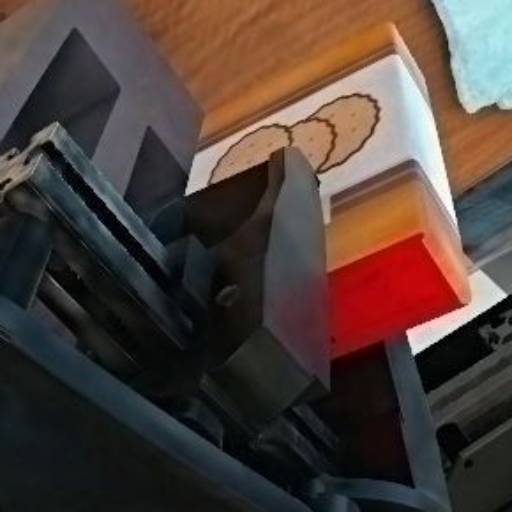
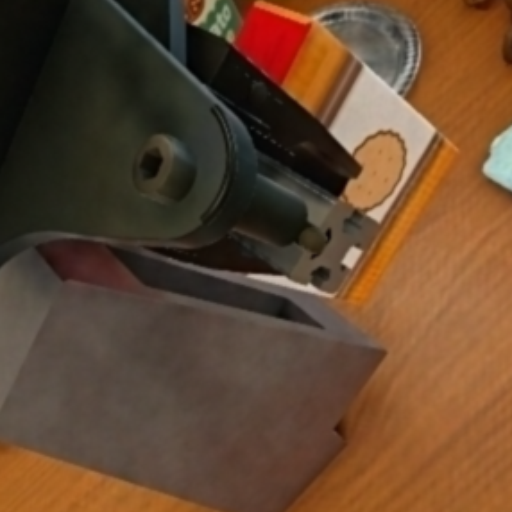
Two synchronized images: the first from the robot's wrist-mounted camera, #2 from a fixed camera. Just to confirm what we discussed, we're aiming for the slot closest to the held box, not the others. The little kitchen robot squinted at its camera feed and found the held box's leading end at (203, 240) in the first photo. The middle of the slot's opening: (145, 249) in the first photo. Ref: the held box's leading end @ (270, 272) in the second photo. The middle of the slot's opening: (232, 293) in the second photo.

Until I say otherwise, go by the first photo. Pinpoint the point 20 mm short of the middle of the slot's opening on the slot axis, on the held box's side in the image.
(230, 207)
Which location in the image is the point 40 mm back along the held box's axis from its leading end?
(386, 153)
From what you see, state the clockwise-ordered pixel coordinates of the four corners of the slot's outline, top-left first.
(148, 122), (191, 179), (146, 421), (75, 355)
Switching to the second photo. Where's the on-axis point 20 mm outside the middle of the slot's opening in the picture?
(272, 225)
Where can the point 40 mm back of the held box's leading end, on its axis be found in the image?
(356, 120)
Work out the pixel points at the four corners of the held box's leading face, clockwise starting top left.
(144, 225), (322, 277), (363, 307), (189, 264)
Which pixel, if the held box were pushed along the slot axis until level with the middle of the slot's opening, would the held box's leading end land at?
(250, 305)
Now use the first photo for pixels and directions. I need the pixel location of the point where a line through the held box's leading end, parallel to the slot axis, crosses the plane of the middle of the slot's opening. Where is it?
(162, 259)
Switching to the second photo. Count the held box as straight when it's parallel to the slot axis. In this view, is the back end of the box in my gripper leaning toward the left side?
Yes
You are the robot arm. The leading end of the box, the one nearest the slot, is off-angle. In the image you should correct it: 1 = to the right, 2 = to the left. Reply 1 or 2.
2
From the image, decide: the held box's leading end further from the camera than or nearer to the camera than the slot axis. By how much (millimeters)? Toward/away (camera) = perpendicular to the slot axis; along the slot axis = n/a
Nearer, 1.2 mm
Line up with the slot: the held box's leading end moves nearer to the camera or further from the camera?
Further
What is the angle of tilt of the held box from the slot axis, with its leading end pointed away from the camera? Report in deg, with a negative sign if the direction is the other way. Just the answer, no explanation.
1
